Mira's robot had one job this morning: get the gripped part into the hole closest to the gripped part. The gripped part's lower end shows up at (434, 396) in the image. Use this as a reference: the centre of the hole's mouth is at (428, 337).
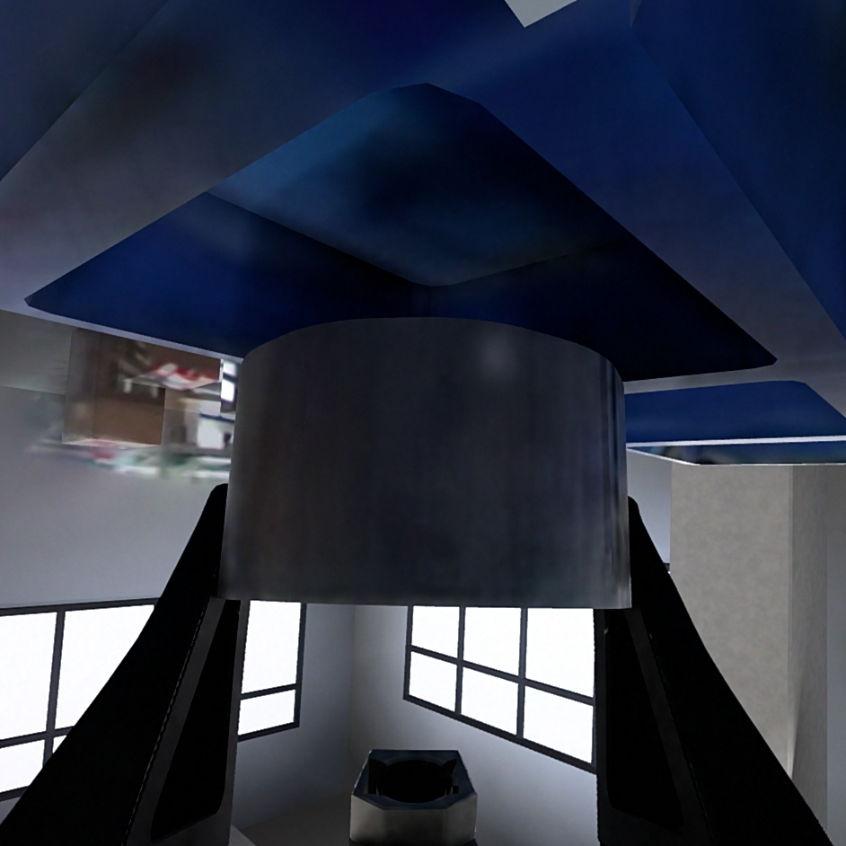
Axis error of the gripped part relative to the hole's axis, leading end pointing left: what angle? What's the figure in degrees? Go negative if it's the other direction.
1
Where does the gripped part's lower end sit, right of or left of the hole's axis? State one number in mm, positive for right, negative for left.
1.6
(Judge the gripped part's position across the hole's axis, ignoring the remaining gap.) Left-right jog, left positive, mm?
1.6 mm
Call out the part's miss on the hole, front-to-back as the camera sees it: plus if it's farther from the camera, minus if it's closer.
+8.1 mm
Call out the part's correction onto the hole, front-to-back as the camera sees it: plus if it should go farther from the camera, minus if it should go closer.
-8.1 mm
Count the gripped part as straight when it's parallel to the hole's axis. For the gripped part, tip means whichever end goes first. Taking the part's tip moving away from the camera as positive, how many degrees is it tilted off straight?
8°
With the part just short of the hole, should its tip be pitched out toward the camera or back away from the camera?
Out toward the camera
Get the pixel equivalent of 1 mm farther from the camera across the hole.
1.4
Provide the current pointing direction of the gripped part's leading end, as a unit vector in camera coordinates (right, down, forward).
[0.02, -0.98, 0.21]
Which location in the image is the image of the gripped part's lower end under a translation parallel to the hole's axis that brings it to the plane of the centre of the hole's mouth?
(436, 348)
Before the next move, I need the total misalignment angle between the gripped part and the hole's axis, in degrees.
8
